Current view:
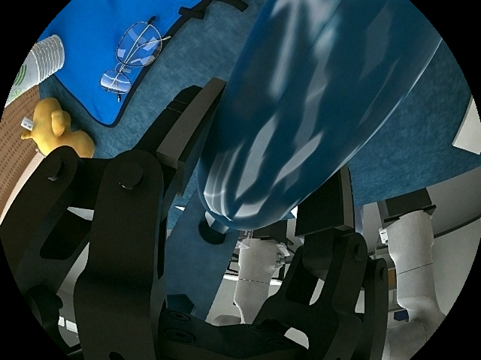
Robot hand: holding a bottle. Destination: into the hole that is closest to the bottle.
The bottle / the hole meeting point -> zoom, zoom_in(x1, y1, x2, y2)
zoom_in(150, 110, 350, 310)
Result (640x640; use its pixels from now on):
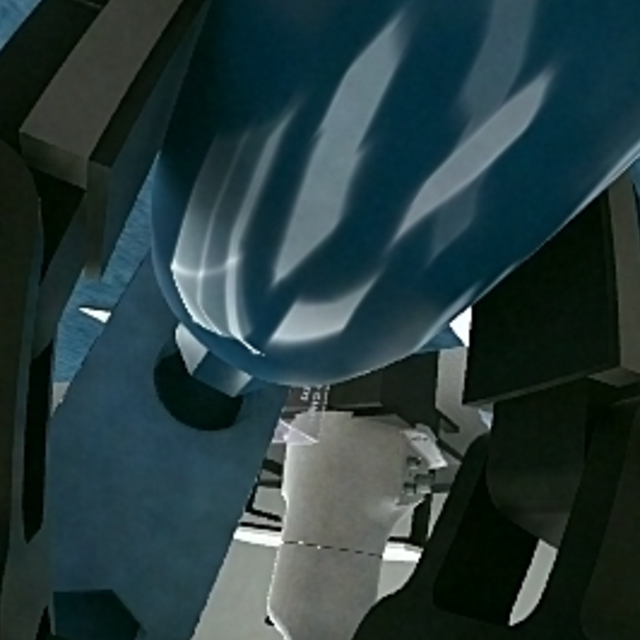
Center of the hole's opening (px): (209, 375)
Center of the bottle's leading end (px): (231, 341)
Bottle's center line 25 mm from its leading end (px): (280, 272)
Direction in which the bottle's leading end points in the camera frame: [-0.37, 0.58, 0.72]
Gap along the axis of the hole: 1.2 cm
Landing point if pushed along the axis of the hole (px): (217, 361)

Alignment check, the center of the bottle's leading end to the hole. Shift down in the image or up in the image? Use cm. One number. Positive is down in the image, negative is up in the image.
0.3

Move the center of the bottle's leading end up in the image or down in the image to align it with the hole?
Down

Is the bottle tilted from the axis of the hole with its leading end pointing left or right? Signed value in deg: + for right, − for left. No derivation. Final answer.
-3

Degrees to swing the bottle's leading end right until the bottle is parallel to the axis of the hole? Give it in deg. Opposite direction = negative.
3

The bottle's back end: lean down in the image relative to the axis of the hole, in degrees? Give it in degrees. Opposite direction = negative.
-5

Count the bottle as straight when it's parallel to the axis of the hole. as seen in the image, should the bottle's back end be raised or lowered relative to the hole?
it should be lowered.

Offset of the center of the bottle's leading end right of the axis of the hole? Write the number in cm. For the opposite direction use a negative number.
0.1

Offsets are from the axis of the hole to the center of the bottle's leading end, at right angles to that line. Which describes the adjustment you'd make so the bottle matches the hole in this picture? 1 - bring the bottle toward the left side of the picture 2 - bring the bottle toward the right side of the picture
1
